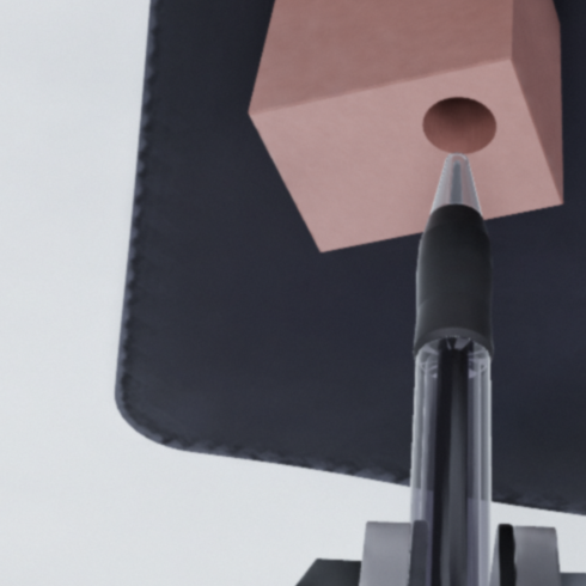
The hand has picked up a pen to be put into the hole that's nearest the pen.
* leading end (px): [457, 159]
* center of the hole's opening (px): [459, 126]
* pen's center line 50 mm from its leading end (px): [452, 424]
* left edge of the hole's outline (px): [422, 123]
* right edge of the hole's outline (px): [496, 128]
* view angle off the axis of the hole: 39°
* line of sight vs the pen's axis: 42°
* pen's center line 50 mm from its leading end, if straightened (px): [440, 418]

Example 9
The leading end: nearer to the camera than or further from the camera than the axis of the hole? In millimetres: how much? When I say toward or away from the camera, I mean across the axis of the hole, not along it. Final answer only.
nearer, 5.3 mm

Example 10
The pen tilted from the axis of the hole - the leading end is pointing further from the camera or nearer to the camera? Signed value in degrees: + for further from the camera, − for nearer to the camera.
-1

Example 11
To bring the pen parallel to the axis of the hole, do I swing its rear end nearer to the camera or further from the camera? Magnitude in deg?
nearer, 1°

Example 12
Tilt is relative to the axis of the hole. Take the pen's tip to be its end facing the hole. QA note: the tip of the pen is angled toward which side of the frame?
Left

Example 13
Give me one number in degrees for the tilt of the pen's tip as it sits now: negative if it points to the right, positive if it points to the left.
+2°
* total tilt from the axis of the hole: 2°
